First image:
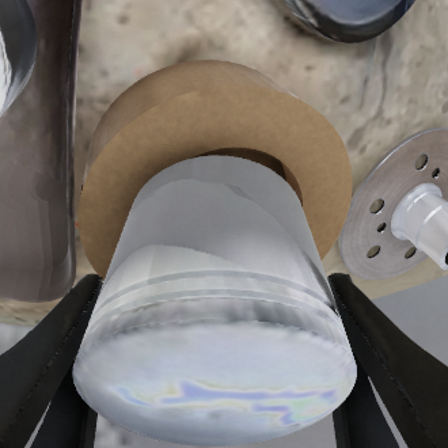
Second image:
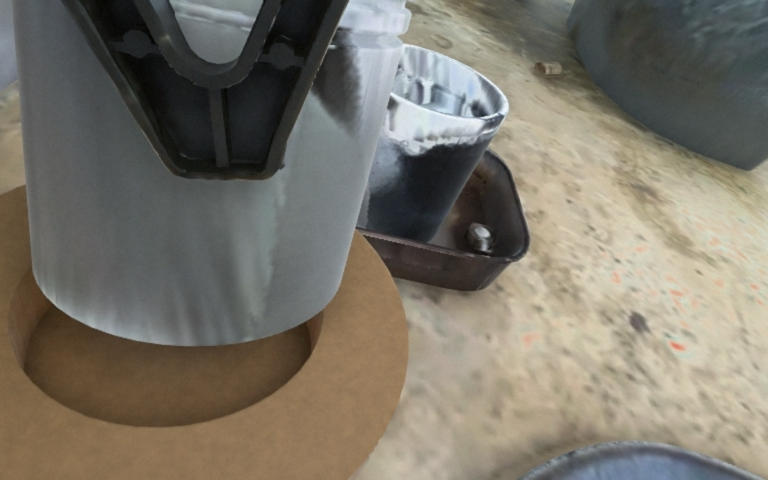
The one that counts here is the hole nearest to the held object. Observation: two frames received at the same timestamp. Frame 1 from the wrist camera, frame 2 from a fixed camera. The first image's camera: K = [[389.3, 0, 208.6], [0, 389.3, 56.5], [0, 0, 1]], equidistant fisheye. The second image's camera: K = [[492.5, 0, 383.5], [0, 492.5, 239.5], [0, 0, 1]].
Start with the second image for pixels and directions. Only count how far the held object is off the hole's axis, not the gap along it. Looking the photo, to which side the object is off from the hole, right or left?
Right
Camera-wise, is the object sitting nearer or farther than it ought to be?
farther
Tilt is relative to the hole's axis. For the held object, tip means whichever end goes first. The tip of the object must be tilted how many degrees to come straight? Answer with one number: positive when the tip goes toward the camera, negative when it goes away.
-12°
